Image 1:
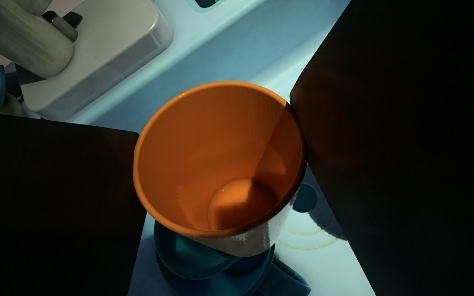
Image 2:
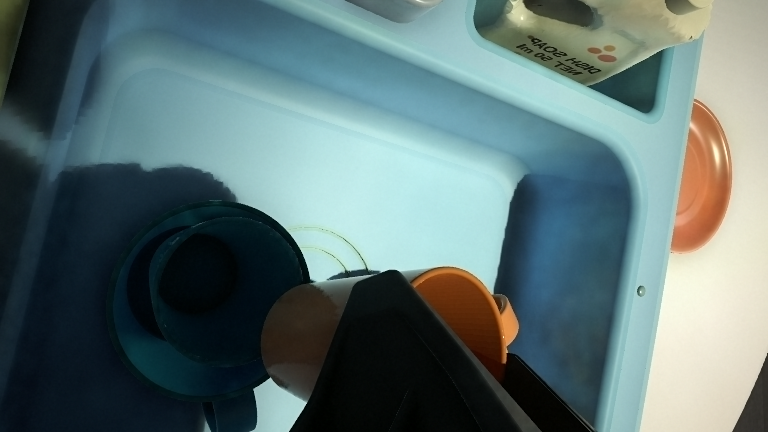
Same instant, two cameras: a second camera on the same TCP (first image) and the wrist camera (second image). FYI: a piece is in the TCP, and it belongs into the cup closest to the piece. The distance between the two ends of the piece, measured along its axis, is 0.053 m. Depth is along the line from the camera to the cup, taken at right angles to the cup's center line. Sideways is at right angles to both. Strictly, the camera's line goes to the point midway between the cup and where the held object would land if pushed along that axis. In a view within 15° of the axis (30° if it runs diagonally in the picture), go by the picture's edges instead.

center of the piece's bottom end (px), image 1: (245, 216)
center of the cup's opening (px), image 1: (196, 227)
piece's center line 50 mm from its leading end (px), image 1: (219, 152)
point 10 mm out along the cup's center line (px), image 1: (186, 226)
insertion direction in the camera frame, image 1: [0.27, 0.30, 0.91]
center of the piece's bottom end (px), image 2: (306, 338)
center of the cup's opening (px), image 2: (232, 292)
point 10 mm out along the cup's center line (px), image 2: (242, 297)
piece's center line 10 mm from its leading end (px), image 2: (328, 341)
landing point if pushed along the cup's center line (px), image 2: (298, 333)
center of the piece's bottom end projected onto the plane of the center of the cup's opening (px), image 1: (248, 217)

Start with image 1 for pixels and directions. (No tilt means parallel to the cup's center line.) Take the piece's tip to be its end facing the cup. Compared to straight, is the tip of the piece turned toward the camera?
No

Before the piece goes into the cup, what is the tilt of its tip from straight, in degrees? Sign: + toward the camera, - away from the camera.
-5°

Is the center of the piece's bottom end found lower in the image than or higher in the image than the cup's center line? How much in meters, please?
higher, 0.008 m

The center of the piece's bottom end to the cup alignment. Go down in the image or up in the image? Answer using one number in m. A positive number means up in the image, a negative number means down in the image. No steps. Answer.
-0.008

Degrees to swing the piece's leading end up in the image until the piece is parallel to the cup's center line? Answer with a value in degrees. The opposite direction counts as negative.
14

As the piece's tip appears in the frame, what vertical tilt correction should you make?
Tip tilted up

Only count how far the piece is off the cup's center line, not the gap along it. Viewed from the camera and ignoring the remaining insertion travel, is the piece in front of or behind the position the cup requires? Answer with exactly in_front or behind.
in_front

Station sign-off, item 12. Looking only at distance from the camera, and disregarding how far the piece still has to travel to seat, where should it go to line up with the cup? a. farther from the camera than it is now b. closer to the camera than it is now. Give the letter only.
a

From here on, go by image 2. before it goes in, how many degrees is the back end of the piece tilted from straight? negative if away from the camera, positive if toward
-10°

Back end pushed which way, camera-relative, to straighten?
Toward the camera.
